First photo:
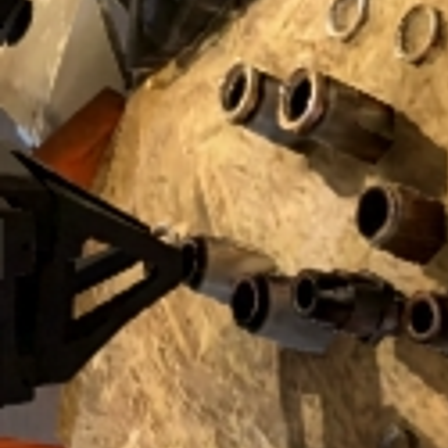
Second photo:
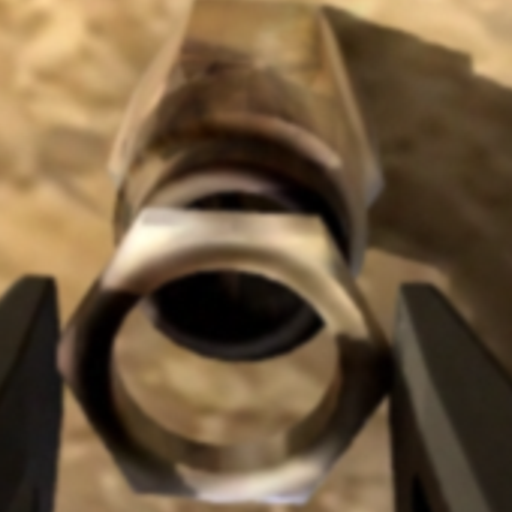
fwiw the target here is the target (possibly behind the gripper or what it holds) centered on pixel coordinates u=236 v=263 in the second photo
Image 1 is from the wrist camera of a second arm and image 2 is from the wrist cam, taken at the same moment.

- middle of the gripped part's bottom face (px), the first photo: (164, 258)
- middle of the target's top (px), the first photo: (186, 259)
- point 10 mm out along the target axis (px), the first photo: (169, 254)
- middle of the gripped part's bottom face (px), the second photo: (225, 347)
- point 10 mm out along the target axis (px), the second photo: (231, 318)
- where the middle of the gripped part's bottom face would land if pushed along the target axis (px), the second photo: (232, 280)
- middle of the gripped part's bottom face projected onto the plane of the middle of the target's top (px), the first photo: (185, 263)

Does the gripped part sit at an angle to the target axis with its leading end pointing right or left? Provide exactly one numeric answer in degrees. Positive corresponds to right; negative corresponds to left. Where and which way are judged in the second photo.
-2

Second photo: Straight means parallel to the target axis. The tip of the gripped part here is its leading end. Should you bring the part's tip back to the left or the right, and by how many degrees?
The right, 2°

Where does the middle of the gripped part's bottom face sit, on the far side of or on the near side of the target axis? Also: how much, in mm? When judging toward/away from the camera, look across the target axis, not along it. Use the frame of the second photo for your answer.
far side, 1.9 mm

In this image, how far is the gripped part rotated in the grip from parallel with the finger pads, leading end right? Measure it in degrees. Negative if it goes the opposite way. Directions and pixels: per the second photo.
0
